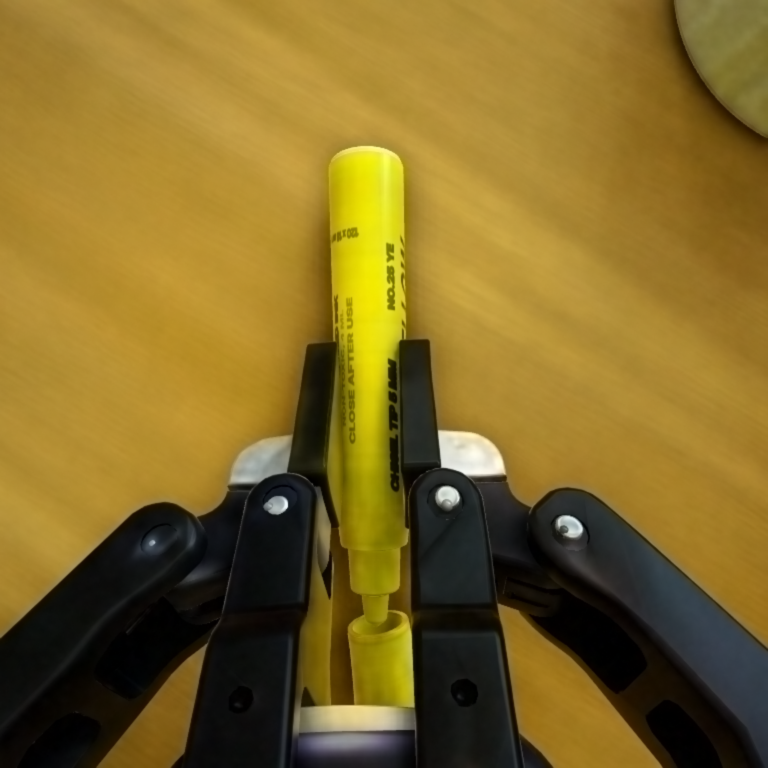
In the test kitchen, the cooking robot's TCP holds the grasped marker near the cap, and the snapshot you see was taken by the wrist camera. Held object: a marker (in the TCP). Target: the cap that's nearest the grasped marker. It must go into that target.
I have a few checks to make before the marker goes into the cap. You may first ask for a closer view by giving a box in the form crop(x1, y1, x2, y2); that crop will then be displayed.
crop(260, 470, 520, 730)
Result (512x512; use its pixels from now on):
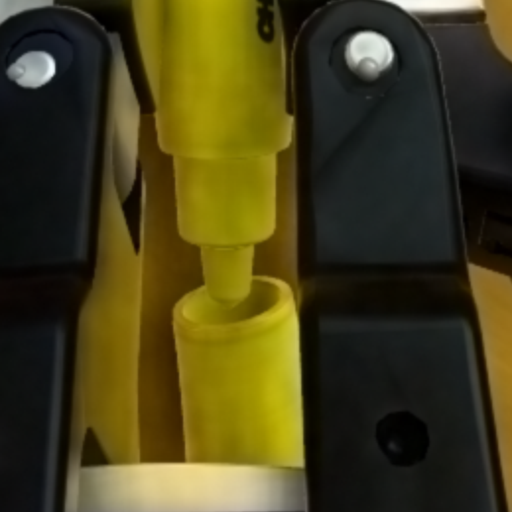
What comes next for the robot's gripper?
Tilt the marker's tail end 8° to the left, pivoting on its leading end. Move the marker 8.5 mm away from the viewer. Then push it straight in.
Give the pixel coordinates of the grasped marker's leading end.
[228, 310]
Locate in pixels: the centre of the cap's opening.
[231, 301]
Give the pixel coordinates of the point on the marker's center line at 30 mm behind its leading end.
[223, 51]
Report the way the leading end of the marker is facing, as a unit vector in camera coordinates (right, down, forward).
[0.02, 1.00, -0.07]
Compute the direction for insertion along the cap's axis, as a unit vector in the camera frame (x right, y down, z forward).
[0.16, 0.99, -0.03]
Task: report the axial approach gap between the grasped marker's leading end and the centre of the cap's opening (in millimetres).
2.5 mm
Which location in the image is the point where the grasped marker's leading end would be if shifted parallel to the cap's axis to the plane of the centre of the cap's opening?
[231, 331]
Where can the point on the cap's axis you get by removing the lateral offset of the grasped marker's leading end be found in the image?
[228, 281]
